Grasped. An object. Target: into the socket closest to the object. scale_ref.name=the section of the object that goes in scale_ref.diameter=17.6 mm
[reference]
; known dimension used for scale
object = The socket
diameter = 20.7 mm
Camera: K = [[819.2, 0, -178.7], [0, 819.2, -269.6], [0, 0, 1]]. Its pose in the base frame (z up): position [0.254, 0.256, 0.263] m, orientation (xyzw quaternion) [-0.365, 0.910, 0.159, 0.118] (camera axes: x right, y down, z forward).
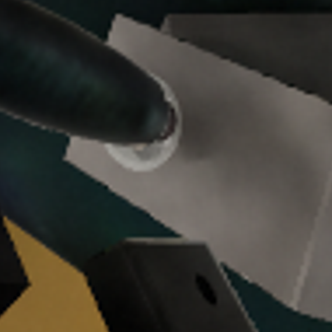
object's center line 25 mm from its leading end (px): [97, 92]
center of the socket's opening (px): [138, 119]
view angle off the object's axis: 35°
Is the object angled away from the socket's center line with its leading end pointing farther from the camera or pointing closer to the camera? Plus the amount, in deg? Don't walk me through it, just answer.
1° closer
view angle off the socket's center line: 35°
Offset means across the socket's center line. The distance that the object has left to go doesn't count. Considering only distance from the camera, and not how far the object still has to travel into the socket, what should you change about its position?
Move it farther from the camera
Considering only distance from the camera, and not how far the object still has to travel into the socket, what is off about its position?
It is too close to the camera
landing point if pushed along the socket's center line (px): [185, 131]
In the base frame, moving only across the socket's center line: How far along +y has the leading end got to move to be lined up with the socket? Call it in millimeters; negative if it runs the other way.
10.5
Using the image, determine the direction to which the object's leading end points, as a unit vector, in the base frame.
[-0.83, 0.00, -0.55]
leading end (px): [160, 120]
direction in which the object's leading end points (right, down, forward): [0.77, 0.47, 0.43]
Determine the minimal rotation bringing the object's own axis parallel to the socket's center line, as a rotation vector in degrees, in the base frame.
[0, -1, 0]
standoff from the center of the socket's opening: 10.6 mm
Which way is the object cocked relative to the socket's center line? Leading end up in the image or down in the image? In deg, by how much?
0°
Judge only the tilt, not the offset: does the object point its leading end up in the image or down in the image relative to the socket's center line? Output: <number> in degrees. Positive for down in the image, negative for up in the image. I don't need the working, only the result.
0
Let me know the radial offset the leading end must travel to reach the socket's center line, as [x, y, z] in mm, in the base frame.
[5.0, 10.5, -7.2]
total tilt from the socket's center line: 1°
